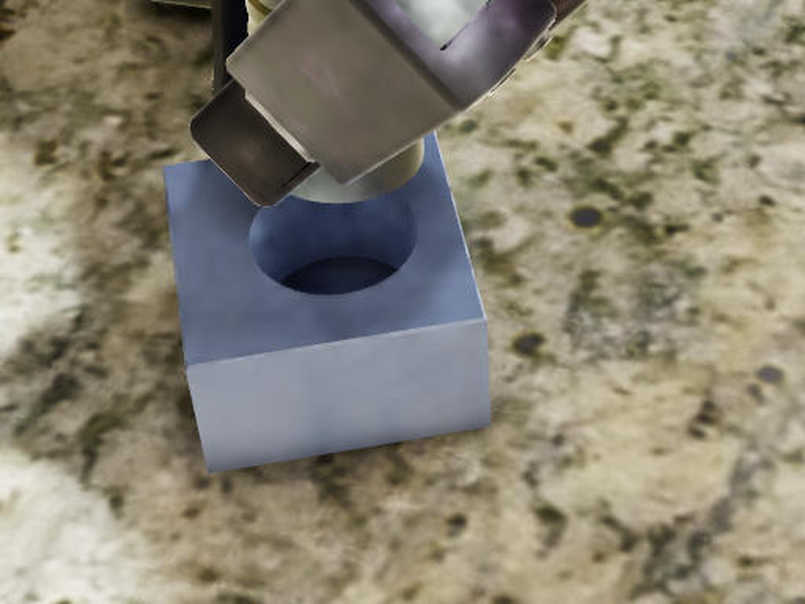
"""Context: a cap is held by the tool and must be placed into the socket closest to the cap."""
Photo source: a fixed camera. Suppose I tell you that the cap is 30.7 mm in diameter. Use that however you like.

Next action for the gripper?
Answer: Swing the cap's tail end 2.7° left and 7.3° towards the camera, pivoting on its bottom. Shift the cap 3.1 mm left and 12.7 mm towards the camera. Then push it straight in.
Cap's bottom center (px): (341,154)
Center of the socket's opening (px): (333,232)
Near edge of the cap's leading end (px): (347,202)
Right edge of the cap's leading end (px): (423,148)
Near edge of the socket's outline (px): (340,294)
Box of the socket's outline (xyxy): [249, 174, 417, 294]
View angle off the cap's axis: 54.9°
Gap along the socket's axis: 7.7 mm
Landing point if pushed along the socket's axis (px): (344,183)
